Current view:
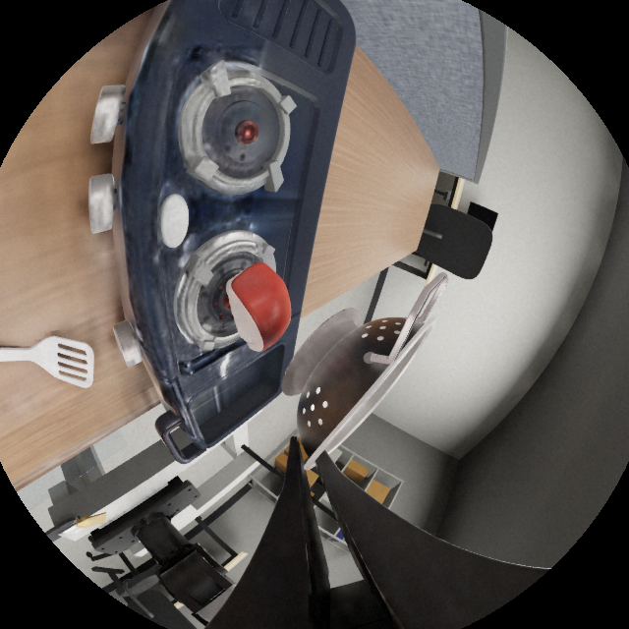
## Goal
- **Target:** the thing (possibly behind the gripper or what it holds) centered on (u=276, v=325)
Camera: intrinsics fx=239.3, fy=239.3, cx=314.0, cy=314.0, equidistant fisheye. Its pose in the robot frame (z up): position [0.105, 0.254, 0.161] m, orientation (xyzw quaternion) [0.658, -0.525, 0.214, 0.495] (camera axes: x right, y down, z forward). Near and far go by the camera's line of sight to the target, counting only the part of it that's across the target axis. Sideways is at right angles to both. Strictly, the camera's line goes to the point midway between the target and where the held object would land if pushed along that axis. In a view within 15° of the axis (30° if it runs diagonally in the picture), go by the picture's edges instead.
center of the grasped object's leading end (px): (323, 353)
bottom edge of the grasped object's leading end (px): (288, 394)
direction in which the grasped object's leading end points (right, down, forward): [-0.70, -0.55, 0.46]
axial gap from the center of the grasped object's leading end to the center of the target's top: 30 mm
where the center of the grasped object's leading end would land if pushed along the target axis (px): (282, 329)
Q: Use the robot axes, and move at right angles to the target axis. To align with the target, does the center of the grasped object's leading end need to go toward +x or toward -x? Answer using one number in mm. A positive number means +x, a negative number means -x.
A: +3
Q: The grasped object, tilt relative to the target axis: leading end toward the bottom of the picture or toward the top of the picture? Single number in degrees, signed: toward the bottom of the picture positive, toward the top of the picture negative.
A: -9.4
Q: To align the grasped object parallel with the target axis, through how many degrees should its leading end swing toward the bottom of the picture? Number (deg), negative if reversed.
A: +9.4
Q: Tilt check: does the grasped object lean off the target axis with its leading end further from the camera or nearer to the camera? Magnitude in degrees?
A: further, 1.8°
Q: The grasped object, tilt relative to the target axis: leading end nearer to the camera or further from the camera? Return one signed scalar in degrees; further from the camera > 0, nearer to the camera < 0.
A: +1.8
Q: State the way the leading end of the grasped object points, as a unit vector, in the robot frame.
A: [0.14, -0.09, -0.99]
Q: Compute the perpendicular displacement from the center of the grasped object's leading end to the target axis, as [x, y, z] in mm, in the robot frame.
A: [3.2, 7.4, 0.0]
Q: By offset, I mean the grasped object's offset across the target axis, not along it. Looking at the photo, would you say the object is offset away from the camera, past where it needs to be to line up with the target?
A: Yes
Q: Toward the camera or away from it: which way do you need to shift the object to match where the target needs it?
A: Toward
